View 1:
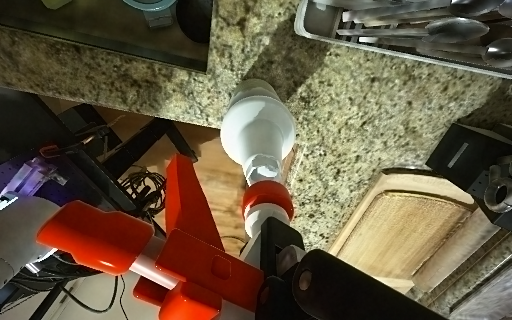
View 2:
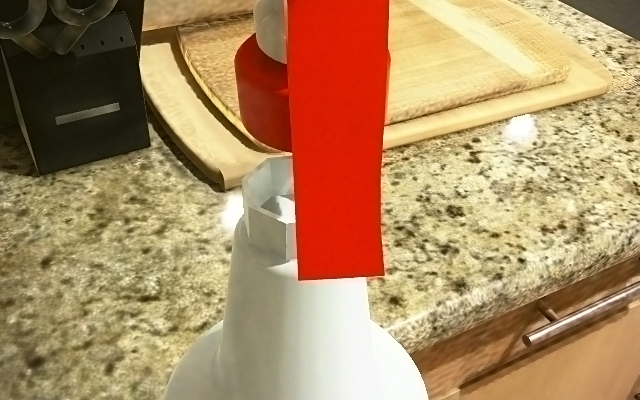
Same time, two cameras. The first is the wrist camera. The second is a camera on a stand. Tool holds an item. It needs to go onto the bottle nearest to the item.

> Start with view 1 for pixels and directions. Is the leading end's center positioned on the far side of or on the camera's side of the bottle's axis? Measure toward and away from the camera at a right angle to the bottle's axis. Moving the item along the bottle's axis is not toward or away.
Far side
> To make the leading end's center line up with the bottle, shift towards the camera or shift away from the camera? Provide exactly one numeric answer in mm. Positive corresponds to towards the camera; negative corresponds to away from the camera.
4.7
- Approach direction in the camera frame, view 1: [-0.04, -0.48, 0.87]
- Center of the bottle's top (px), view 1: (264, 179)
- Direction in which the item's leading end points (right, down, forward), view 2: [0.01, 0.73, 0.68]
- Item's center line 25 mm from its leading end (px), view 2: (311, 4)
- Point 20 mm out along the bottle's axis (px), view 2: (298, 114)
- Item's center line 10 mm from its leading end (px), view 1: (267, 210)
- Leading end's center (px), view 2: (313, 108)
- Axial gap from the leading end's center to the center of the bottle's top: 19.7 mm
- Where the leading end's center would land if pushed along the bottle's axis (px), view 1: (264, 184)
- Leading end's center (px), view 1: (266, 201)
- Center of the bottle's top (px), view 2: (297, 186)
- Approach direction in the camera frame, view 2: [-0.03, 0.78, 0.63]
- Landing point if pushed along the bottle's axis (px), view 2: (312, 178)
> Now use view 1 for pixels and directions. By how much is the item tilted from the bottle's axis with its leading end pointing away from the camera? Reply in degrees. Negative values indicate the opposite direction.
5
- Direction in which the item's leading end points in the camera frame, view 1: [-0.01, -0.41, 0.91]
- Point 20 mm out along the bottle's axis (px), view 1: (266, 195)
